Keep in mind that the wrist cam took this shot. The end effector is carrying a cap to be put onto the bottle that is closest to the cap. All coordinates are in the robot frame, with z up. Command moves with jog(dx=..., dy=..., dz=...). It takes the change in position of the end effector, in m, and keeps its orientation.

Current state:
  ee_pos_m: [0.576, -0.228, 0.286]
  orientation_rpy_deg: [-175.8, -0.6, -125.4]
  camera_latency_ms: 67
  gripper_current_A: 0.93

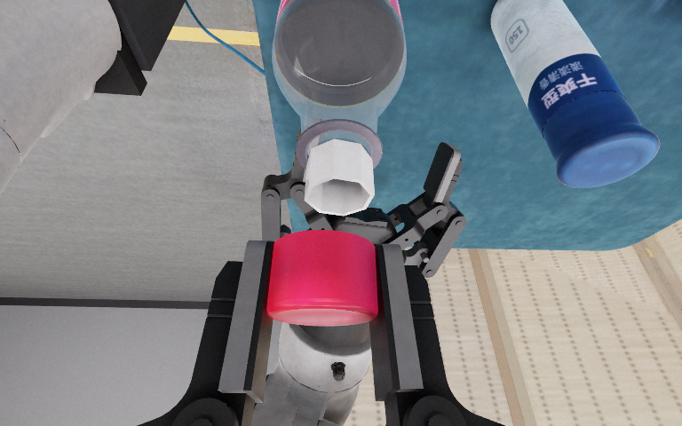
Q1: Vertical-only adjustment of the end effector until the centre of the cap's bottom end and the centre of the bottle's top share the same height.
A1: jog(dx=0.000, dy=0.000, dz=-0.023)
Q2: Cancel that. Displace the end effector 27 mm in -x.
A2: jog(dx=-0.027, dy=0.000, dz=0.000)
